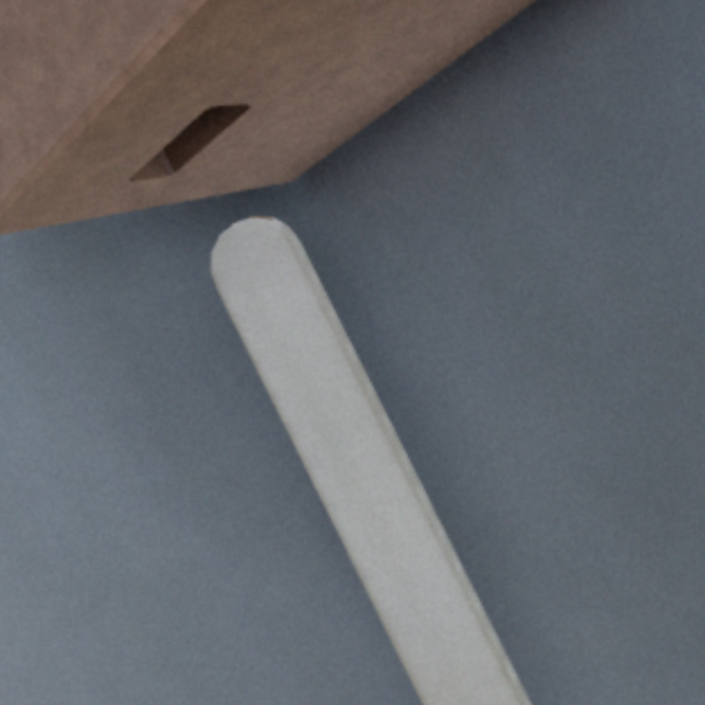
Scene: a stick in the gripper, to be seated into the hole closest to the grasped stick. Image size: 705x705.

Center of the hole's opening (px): [188, 144]
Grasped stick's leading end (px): [236, 223]
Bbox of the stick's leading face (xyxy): [198, 202, 275, 243]
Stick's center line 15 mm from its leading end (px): [339, 429]
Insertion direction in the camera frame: [-0.46, -0.89, 0.04]
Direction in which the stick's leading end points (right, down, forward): [-0.45, -0.89, 0.02]
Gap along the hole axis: 7.3 mm
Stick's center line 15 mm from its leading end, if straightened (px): [341, 428]
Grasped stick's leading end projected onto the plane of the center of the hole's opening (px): [186, 125]
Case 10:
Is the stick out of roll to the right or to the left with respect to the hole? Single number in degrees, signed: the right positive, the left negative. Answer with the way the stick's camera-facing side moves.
16
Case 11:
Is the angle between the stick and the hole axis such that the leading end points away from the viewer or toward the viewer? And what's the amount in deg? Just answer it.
1° toward
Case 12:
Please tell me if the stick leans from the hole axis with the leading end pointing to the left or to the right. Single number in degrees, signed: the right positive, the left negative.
1
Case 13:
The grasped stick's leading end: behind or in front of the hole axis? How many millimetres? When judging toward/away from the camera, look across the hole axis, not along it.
3.6 mm in front
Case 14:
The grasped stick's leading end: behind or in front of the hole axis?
In front
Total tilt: 1°
